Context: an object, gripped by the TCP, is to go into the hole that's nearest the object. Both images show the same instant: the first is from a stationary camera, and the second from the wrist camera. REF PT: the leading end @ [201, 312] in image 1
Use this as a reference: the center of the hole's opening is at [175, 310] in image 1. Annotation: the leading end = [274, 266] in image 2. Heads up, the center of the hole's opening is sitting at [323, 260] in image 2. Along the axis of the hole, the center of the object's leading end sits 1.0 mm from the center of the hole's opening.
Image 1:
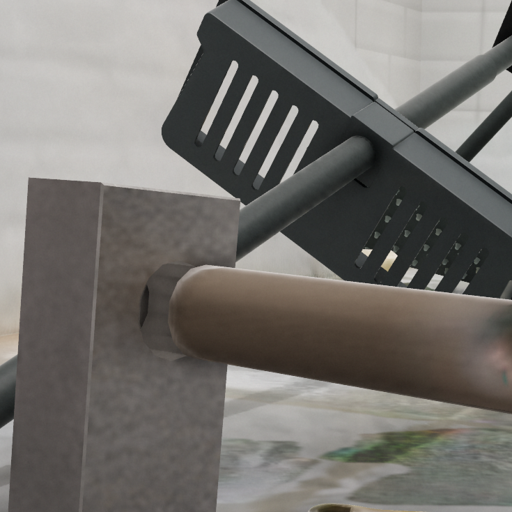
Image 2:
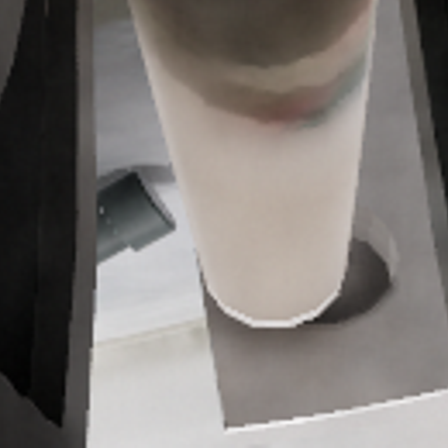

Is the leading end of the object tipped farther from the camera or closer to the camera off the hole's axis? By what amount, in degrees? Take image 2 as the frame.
0°
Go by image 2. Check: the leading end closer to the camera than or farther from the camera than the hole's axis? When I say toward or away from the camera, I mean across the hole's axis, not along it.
Closer
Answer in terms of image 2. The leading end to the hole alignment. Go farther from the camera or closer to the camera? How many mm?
Farther, 1 mm
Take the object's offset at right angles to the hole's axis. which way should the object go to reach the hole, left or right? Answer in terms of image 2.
right
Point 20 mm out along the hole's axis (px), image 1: [230, 318]
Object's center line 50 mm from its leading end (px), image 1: [345, 332]
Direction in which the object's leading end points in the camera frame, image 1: [-0.79, -0.14, 0.59]
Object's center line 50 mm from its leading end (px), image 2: [259, 186]
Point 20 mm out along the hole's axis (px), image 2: [322, 232]
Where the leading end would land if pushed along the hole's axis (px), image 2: [274, 267]
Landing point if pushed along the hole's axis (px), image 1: [198, 311]
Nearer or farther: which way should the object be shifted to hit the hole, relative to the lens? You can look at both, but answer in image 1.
Nearer
